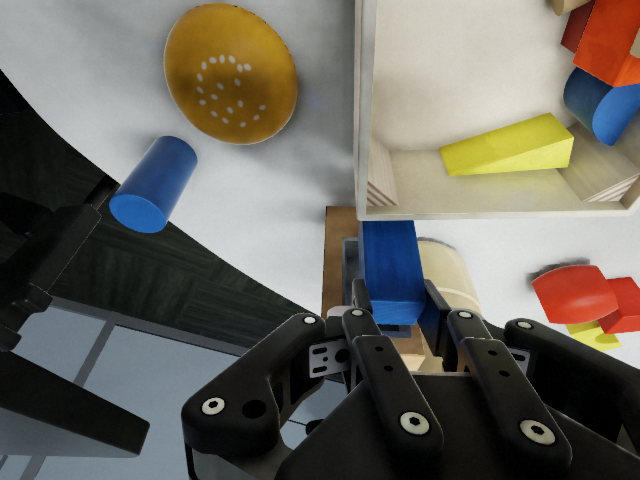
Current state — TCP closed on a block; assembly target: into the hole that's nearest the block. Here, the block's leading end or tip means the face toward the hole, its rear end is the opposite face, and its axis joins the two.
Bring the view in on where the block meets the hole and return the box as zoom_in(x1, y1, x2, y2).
zoom_in(320, 200, 470, 350)
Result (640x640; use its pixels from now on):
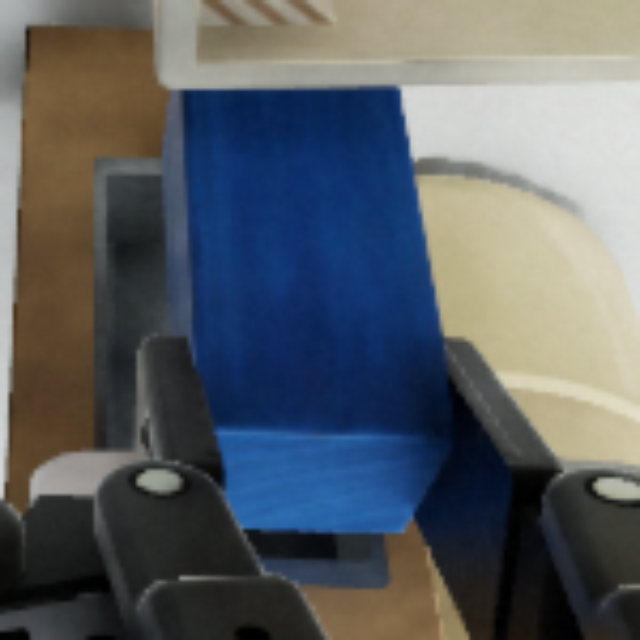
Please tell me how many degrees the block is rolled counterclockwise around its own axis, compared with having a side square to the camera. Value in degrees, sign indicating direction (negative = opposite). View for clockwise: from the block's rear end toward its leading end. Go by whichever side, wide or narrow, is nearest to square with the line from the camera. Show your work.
Across its leading end, its midline runs from (168, 322) to (375, 327)
Square to the camera, that would run from (172, 294) to (374, 356)
So it's rolled about 19° counterclockwise
Final answer: 19
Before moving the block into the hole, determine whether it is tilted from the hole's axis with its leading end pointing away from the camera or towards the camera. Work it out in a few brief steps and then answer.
If it were straight, the block would be seen about 38° from end-on
It's seen about 31° from end-on
Its rear end leans 38 - 31 = 7° towards the camera, so its leading end points away from the camera
Final answer: away
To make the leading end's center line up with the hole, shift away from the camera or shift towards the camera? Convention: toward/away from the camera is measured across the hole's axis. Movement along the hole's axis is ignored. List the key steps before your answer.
Leading end at (271, 324), hole at (224, 345)
Gap along the axis ≈ 4.2 mm
Pushed straight in, it lands at (267, 342)
Its miss has a component of 13.7 px away from the camera
Scale that way ≈ 5.67 px/mm
Offset = 13.7 / 5.67 = 2.4 mm
Final answer: towards
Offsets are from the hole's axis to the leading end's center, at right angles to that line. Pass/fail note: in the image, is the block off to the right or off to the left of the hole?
Off to the right
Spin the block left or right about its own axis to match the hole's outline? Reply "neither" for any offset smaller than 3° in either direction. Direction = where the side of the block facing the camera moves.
neither
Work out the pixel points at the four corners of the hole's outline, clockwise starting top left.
(105, 172), (315, 180), (373, 562), (109, 550)
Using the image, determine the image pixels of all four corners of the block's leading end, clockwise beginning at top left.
(161, 149), (351, 153), (405, 537), (176, 530)
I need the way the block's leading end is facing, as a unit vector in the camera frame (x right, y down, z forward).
[0.02, 0.58, 0.81]
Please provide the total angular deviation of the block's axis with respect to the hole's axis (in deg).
7°
